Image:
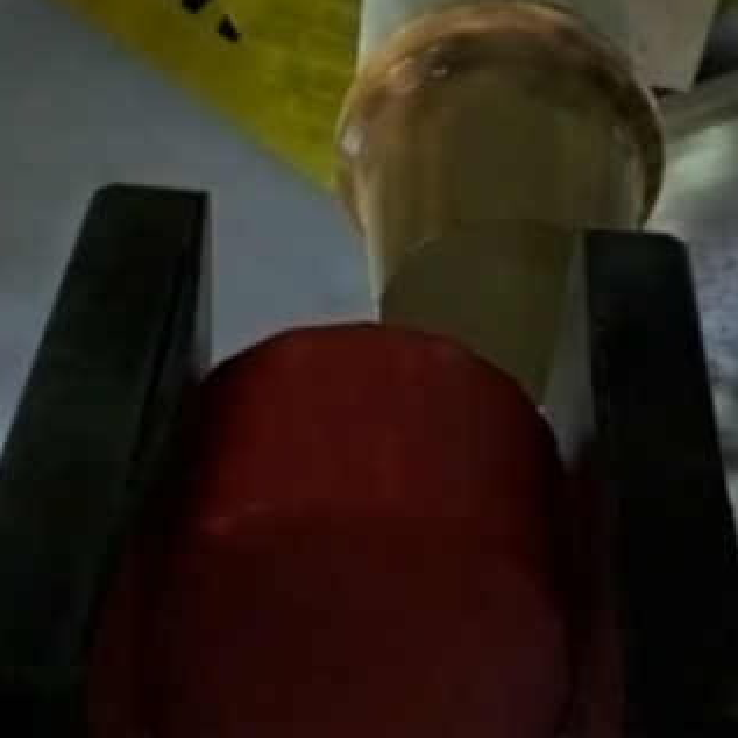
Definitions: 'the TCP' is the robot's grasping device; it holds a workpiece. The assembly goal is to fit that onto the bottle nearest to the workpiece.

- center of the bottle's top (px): (503, 321)
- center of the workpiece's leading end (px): (362, 485)
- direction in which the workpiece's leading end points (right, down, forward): [0.01, -0.55, 0.83]
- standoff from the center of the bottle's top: 22.1 mm
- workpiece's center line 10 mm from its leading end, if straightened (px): (353, 622)
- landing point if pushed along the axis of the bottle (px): (378, 250)

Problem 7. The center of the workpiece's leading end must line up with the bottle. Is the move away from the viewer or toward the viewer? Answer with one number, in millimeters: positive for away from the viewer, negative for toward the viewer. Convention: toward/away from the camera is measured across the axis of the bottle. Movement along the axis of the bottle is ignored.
6.2

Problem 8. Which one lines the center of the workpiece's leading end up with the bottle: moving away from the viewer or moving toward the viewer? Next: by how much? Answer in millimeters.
away, 6.2 mm

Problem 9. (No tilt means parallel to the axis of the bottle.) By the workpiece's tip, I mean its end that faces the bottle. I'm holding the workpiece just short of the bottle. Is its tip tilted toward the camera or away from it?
Away from the camera.

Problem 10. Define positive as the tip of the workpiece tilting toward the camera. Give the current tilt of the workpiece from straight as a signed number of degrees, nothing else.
-5

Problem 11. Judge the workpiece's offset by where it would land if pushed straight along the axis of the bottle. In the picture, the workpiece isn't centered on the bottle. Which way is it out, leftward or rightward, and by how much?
Leftward, 8.8 mm

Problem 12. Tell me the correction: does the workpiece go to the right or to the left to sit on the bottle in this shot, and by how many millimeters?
To the right, 8.8 millimeters
